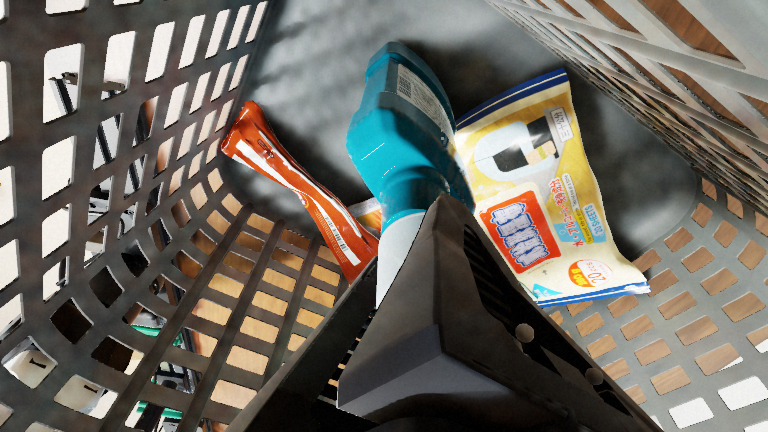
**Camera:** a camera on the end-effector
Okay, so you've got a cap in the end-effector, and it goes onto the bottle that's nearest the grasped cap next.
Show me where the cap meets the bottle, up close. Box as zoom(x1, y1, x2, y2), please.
zoom(350, 170, 490, 310)
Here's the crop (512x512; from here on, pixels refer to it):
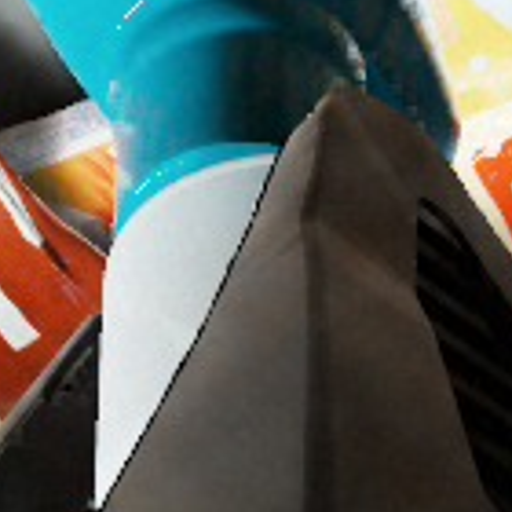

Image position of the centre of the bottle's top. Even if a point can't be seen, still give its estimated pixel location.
[240, 251]

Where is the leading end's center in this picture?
[273, 278]

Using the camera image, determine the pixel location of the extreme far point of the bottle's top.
[245, 343]

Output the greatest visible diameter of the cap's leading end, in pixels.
341

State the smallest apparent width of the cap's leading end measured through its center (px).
236

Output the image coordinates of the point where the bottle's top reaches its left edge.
[111, 255]

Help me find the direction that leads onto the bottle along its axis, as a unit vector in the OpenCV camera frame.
[0.05, -0.61, 0.79]

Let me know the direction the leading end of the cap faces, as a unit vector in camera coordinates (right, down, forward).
[0.01, -0.66, 0.75]

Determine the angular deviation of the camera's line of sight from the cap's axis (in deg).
46

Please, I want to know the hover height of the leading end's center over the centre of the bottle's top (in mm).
3.6

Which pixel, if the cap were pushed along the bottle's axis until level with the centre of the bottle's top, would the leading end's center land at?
[272, 253]

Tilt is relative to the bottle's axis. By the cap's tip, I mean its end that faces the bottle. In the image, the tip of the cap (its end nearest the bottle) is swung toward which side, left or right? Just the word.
left

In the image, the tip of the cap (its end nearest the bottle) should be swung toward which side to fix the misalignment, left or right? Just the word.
right

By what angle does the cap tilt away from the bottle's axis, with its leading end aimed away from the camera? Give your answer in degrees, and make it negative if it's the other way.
-4

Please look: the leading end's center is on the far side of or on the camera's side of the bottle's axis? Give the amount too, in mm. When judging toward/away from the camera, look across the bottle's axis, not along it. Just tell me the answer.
0.4 mm to the far side

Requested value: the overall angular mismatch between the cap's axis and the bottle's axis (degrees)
4
